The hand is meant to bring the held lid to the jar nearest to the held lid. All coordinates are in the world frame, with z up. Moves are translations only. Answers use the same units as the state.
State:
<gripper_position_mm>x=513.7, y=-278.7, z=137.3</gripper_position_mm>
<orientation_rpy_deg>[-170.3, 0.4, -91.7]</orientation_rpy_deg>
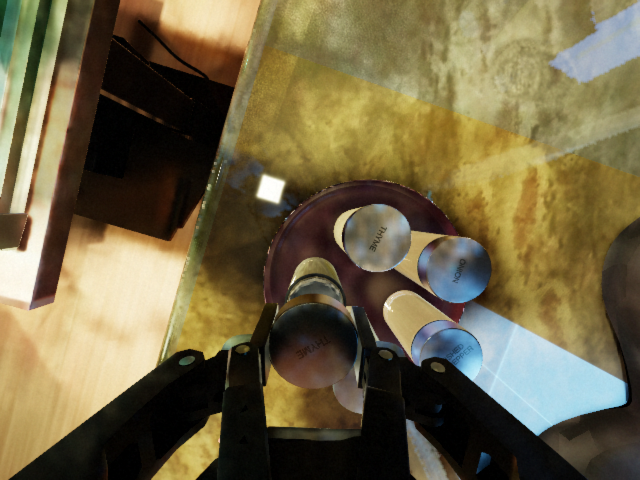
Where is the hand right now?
x=513.7, y=-278.7, z=137.3
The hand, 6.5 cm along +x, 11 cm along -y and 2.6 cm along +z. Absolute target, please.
x=578.7, y=-388.7, z=163.3
